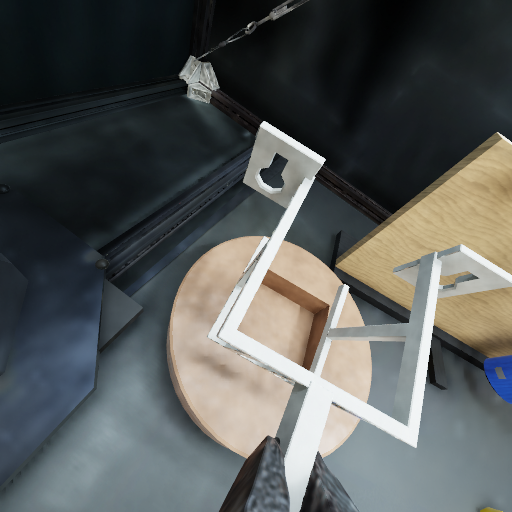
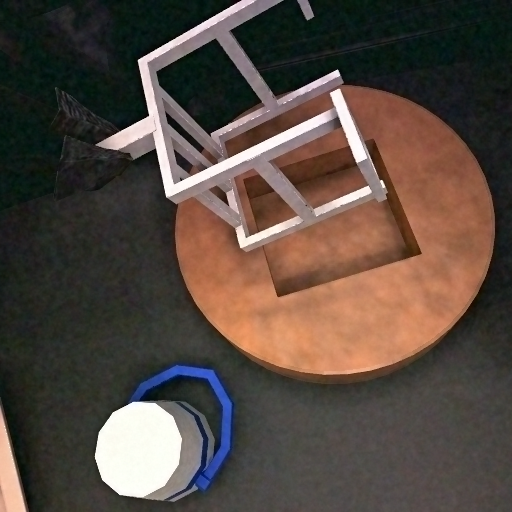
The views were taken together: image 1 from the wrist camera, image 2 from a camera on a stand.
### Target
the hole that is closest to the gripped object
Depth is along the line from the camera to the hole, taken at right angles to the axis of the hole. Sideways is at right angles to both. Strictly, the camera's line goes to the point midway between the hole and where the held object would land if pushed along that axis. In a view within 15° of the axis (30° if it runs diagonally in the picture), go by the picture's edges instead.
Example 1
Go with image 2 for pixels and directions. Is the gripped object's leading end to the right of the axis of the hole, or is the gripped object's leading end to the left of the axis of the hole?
left

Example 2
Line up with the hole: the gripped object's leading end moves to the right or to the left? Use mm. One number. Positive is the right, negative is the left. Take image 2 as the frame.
13.7

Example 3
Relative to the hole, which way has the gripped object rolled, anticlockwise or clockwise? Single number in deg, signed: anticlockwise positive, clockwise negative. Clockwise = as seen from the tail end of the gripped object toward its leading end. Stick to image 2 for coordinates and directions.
0

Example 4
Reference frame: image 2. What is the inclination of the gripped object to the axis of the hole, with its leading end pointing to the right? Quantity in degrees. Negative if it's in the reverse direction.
15

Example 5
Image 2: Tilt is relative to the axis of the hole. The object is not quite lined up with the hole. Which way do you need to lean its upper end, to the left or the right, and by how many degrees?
To the right, 15°

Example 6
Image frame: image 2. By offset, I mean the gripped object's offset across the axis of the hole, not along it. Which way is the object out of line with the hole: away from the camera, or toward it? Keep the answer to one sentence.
It is out of line away from the camera.

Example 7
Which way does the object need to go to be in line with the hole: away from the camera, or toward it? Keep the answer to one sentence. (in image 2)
It needs to go toward the camera.

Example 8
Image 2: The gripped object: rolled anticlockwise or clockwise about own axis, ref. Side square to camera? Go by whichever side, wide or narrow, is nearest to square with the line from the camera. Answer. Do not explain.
clockwise

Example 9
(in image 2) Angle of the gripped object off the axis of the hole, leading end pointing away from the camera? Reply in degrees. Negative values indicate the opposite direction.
2

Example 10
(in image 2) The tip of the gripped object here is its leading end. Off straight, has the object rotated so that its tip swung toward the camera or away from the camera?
Away from the camera

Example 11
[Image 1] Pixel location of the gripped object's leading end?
(282, 310)

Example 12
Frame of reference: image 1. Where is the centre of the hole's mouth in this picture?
(283, 322)

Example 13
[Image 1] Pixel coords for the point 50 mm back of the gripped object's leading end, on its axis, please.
(322, 297)

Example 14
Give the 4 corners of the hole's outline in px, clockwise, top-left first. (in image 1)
(260, 264), (329, 305), (313, 396), (221, 346)

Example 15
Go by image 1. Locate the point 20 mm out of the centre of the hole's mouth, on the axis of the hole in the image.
(296, 314)

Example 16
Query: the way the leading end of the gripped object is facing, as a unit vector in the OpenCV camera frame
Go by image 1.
[-0.25, 0.33, 0.91]

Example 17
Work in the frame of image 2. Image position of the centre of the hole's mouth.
(327, 214)

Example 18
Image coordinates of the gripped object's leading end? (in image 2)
(294, 163)

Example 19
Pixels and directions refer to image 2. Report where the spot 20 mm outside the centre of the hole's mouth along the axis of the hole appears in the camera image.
(326, 197)

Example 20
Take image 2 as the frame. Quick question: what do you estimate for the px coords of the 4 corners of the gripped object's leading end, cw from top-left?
(215, 139), (341, 77), (388, 193), (245, 252)

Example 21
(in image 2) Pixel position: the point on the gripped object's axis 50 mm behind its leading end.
(253, 111)

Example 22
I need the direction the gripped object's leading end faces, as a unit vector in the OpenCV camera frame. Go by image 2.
[0.40, 0.28, 0.88]

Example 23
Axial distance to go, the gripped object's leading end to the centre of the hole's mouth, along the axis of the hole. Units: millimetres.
34.1 mm

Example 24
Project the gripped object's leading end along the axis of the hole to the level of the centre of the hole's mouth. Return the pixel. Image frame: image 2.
(299, 195)

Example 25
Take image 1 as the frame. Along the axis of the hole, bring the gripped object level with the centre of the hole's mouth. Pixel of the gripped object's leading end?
(262, 325)
